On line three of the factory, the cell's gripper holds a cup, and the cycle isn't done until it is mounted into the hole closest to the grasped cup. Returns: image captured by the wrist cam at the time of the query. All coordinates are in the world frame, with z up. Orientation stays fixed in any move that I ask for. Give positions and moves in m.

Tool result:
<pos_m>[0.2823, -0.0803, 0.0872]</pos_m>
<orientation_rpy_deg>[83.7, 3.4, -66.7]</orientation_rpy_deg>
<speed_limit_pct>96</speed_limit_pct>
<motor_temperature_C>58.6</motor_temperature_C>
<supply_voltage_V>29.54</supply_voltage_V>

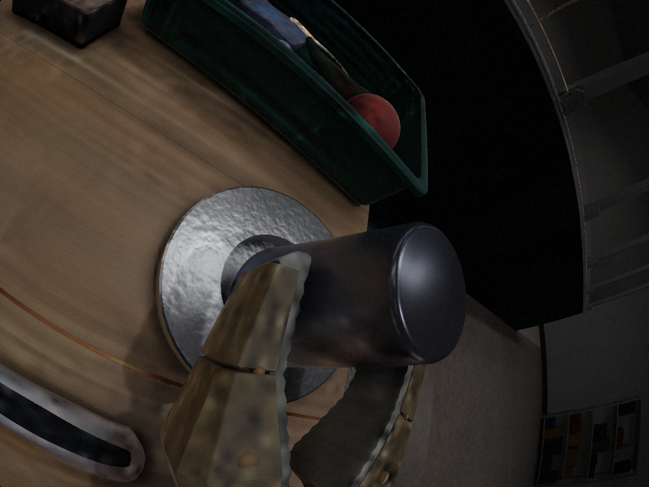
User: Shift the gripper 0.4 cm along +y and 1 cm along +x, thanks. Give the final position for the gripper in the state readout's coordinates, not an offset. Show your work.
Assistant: Now at [0.2823, -0.0803, 0.0872]
Move by [0.0100, 0.0040, 0.0000]
x: 0.2823 + 0.0100 = 0.2923
y: -0.0803 + 0.0040 = -0.0763
z: 0.0872 + 0.0000 = 0.0872
=> [0.2923, -0.0763, 0.0872]

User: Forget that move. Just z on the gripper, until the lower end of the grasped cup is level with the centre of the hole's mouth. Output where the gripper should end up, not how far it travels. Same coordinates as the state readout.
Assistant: [0.2823, -0.0803, 0.0763]

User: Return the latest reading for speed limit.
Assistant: 96%
